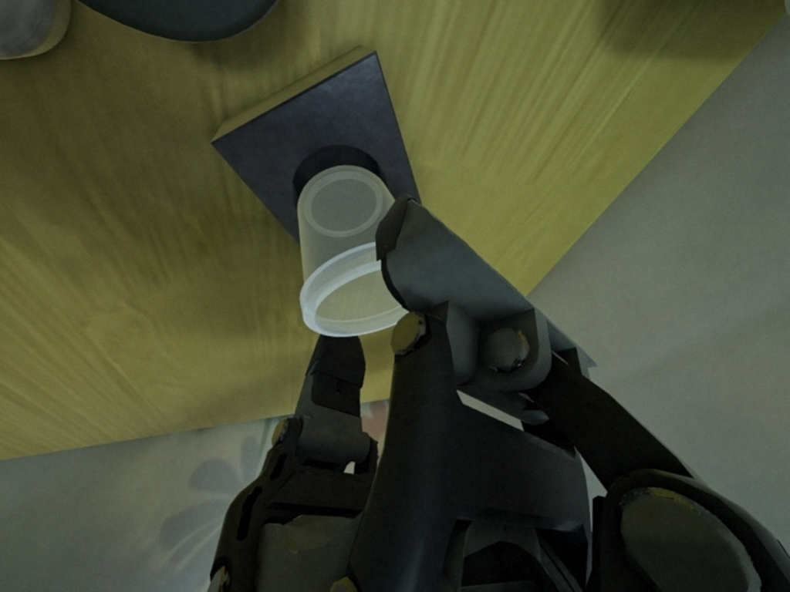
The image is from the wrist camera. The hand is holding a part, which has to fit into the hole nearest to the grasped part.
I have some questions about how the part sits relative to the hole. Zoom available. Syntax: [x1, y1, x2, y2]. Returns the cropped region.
[240, 160, 520, 440]
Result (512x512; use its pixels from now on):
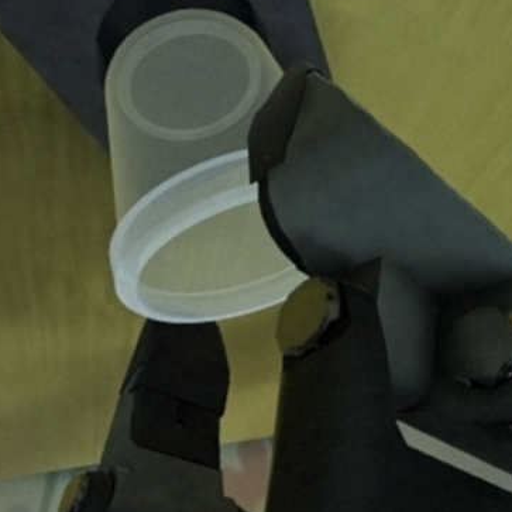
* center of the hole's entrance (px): [187, 67]
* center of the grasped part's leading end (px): [190, 82]
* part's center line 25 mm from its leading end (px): [215, 151]
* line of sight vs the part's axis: 42.1°
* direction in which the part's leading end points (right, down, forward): [-0.33, -0.84, 0.43]
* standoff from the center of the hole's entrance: 8.8 mm
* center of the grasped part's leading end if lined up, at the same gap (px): [192, 82]
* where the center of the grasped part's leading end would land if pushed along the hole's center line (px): [186, 67]
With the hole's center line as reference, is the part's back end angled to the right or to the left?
right
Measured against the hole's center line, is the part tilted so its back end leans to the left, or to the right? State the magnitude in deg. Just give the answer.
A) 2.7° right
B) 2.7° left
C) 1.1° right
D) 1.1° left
A
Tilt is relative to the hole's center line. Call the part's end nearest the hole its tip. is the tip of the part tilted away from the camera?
no
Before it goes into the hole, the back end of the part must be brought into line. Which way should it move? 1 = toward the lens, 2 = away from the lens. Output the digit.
1
